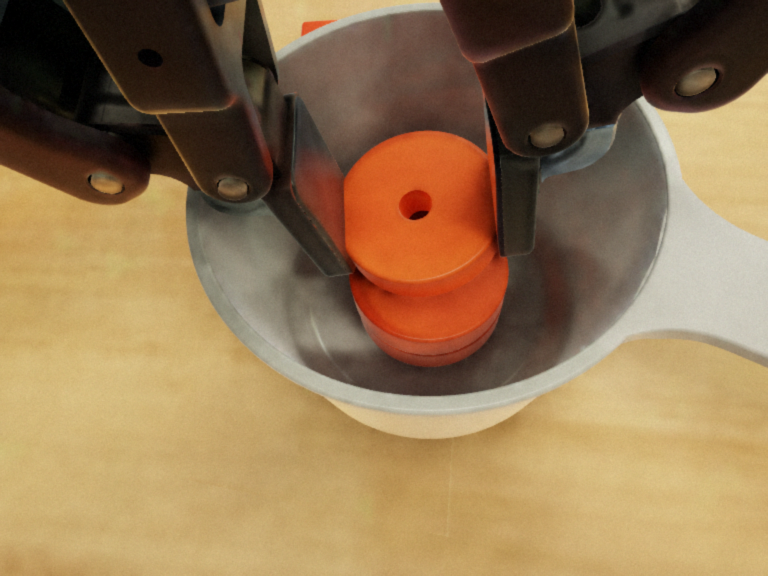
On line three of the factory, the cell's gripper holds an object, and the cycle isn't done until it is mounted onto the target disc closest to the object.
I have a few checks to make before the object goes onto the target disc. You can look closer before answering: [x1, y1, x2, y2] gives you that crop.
[210, 120, 560, 470]
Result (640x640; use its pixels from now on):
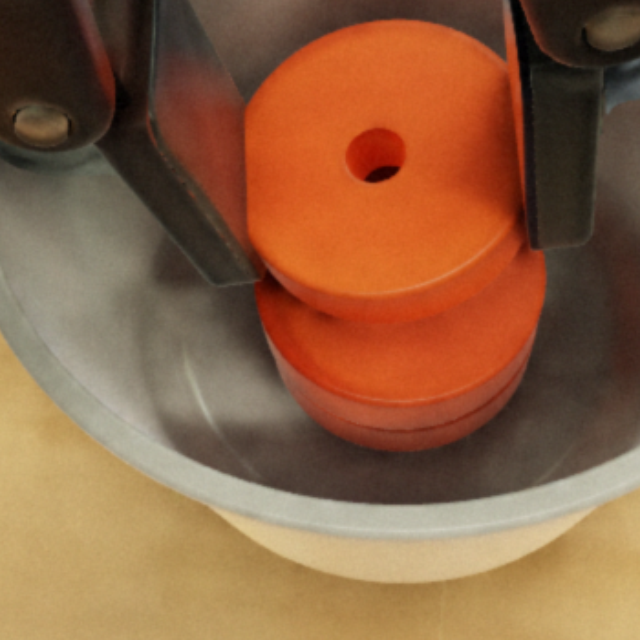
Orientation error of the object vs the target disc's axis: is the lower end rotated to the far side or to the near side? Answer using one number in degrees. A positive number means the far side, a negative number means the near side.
+5
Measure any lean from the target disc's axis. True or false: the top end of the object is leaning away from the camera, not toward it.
False
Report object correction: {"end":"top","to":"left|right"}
{"end":"top","to":"right"}
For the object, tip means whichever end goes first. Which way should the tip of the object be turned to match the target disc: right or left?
Left
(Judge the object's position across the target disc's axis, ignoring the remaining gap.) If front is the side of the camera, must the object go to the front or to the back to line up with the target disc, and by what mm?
To the front, 9.2 mm.
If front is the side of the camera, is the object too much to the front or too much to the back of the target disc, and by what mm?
Too much to the back, 9.2 mm.
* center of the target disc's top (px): (398, 267)
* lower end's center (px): (390, 187)
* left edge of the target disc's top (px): (251, 270)
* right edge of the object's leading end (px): (540, 174)
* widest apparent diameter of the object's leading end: 295 px
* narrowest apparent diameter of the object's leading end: 259 px
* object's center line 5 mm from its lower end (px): (384, 169)
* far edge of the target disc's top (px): (395, 143)
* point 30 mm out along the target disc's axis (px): (396, 131)
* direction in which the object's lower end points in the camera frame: [0.22, 0.34, 0.92]
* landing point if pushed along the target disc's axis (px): (390, 205)
